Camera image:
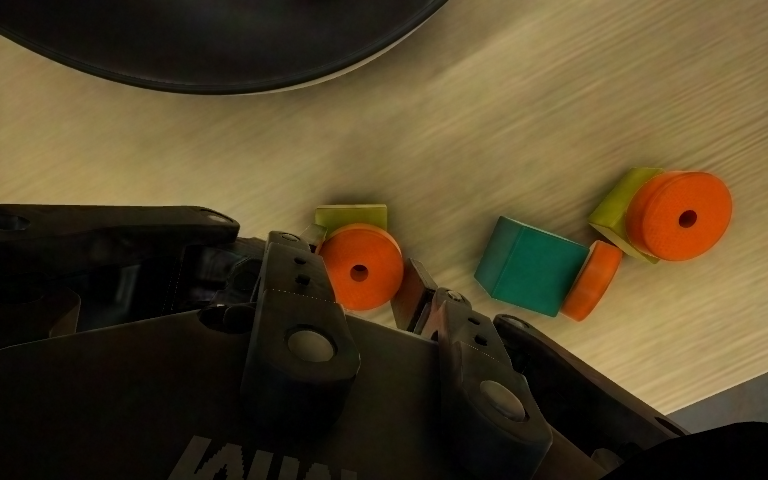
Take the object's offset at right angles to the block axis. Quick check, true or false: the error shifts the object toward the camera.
False

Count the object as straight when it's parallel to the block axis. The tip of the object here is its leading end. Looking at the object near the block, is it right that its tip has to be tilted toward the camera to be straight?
No

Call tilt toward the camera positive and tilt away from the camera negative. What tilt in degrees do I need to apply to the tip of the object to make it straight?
-5°

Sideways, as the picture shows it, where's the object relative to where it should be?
Too far right
